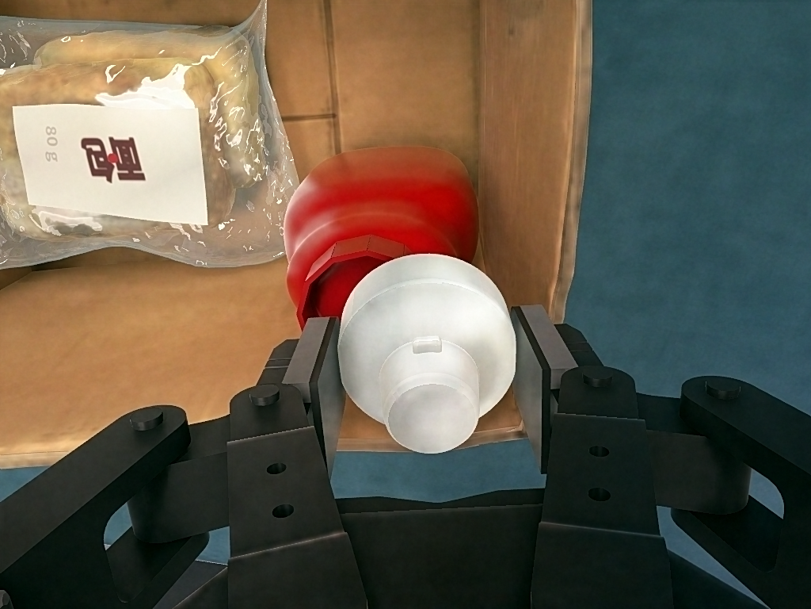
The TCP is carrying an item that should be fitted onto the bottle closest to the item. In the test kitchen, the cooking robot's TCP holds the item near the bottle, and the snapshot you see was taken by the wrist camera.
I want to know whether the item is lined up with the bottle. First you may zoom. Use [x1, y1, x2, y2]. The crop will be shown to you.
[220, 130, 630, 540]
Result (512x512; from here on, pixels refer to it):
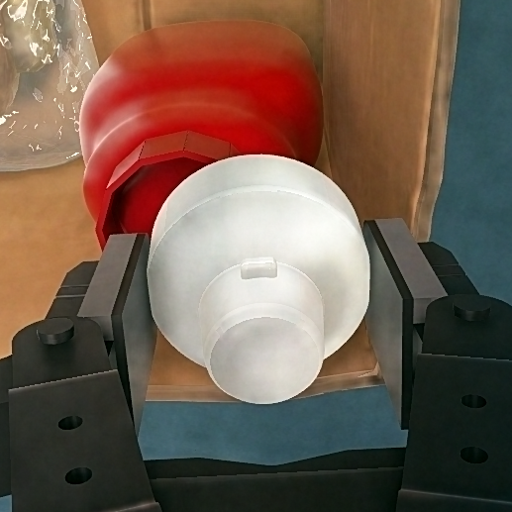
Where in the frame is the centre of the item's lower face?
(256, 249)
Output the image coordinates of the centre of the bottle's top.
(182, 233)
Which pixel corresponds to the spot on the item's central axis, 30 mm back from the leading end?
(263, 341)
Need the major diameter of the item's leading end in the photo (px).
210 px
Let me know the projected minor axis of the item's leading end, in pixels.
180 px
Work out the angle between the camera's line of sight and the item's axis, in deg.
31°
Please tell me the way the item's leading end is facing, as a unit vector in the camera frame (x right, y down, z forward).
[-0.01, -0.48, 0.88]
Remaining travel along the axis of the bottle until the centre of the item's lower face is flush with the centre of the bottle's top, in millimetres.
6.2 mm
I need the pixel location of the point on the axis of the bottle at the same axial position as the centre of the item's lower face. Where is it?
(180, 246)
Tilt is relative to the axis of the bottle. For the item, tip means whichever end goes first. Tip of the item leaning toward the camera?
Yes
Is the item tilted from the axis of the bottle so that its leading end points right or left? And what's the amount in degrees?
left, 2°
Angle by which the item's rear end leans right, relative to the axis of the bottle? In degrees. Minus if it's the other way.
+2
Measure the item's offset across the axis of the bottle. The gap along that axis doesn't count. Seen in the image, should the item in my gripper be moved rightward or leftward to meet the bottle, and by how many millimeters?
Leftward, 15.0 mm
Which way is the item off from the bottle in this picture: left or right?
right
